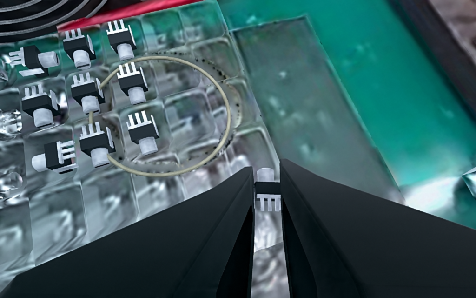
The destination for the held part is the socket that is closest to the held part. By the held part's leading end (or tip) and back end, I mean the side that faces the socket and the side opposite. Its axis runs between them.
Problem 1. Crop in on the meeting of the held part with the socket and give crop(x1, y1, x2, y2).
crop(190, 138, 350, 298)
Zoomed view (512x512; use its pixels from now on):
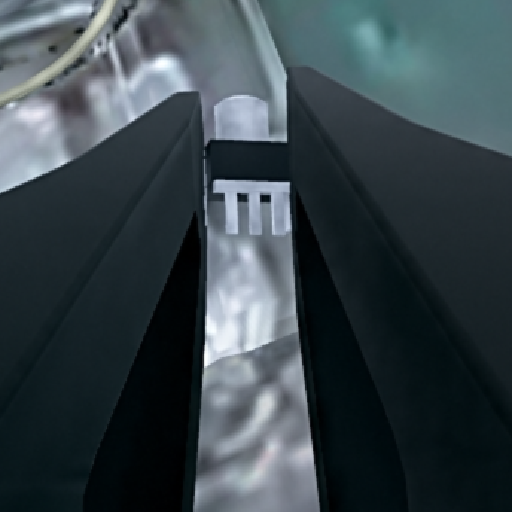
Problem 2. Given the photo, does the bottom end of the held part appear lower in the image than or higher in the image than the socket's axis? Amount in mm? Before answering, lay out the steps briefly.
Leading end at (235, 183), socket at (259, 226)
Gap along the axis ≈ 1.6 mm
Pushed straight in, it lands at (233, 185)
Its miss has a component of 41.3 px up in the image
Scale that way ≈ 8.31 px/mm
Offset = 41.3 / 8.31 = 5.0 mm
So: higher, 5.0 mm
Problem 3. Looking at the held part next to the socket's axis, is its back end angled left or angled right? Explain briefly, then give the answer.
Leading end at (235, 183)
10 mm back along its center line: (254, 159)
If it were straight, that would be at (247, 166)
The difference has a component of 7.2 px right
At about 9.04 px/mm, that's 7.2 / 9.04 = 0.8 mm
Its back end leans asin(0.8 / 10) = 5° that way, so its leading end points left
So: right
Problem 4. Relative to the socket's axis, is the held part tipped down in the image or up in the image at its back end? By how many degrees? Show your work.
Leading end at (235, 183)
10 mm back along its center line: (254, 159)
If it were straight, that would be at (247, 166)
The difference has a component of 7.1 px up in the image
At about 9.01 px/mm, that's 7.1 / 9.01 = 0.8 mm
Its back end leans asin(0.8 / 10) = 5° that way, so its leading end points down in the image
So: up, 5°
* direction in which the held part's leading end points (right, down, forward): [-0.13, 0.41, 0.90]
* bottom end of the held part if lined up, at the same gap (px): (261, 225)
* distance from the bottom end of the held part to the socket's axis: 5.8 mm
